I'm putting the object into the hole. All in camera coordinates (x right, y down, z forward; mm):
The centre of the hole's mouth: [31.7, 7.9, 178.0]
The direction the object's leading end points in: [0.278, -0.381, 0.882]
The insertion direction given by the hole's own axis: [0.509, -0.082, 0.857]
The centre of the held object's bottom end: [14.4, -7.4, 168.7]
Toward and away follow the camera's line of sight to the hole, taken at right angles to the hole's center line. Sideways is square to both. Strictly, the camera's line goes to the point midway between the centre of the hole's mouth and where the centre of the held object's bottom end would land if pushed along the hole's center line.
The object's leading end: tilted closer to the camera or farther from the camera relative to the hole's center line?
farther

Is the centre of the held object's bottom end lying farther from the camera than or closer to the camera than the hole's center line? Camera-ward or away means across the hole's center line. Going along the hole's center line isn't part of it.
farther

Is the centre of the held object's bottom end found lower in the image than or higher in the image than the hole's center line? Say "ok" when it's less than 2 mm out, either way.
higher

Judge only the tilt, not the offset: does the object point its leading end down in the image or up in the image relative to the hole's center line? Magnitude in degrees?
20 degrees up
